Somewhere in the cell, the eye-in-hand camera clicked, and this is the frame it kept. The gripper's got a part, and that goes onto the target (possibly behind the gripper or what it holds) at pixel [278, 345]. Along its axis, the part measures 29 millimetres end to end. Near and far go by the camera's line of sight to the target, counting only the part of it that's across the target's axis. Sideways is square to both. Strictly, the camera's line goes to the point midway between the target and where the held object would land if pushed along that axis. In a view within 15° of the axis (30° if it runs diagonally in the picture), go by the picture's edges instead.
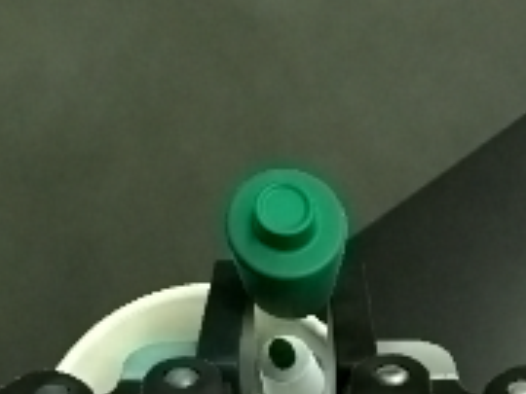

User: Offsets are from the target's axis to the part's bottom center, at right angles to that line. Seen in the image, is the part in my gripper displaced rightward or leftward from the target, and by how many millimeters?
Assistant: Rightward, 8.6 mm
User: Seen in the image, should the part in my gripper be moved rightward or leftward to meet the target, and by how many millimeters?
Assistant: Leftward, 8.6 mm
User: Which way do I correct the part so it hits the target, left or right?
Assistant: left
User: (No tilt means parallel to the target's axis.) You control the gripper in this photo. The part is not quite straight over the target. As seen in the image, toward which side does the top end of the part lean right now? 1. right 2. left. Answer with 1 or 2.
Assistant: 1
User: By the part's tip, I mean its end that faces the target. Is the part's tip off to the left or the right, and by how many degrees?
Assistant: The left, 9°
